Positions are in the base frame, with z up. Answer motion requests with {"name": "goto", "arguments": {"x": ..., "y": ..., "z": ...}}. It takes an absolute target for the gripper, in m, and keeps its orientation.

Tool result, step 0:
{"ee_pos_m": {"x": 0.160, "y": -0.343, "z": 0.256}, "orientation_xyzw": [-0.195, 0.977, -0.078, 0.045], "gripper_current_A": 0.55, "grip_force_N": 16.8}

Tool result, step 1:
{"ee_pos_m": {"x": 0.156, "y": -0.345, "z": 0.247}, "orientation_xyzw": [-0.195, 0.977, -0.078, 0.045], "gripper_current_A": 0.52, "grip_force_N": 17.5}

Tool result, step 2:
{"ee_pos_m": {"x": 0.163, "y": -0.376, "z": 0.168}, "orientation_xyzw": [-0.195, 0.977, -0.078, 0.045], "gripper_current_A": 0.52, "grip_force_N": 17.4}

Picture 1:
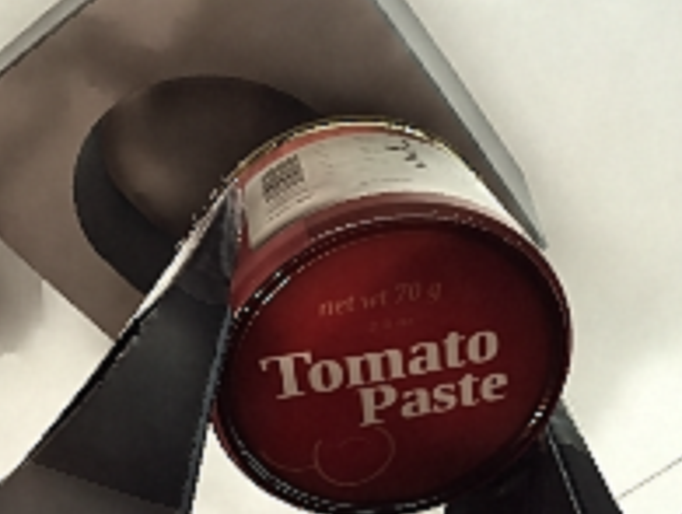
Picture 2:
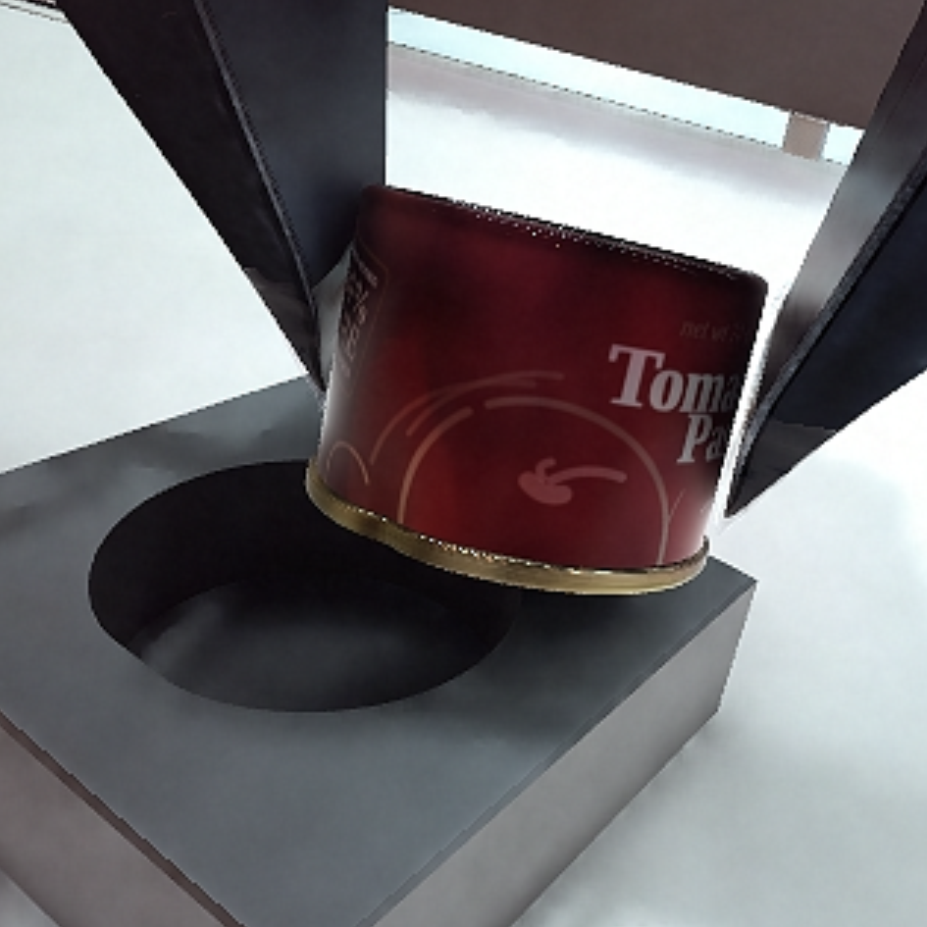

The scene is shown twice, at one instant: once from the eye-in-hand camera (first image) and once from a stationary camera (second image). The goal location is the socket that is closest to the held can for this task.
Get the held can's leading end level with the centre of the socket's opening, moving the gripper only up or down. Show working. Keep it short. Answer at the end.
Now at {"x": 0.163, "y": -0.376, "z": 0.168}
Move by {"x": 0.000, "y": 0.000, "z": -0.010}
x: 0.163 + 0.000 = 0.163
y: -0.376 + 0.000 = -0.376
z: 0.168 - 0.010 = 0.158
Answer: {"name": "goto", "arguments": {"x": 0.163, "y": -0.376, "z": 0.158}}
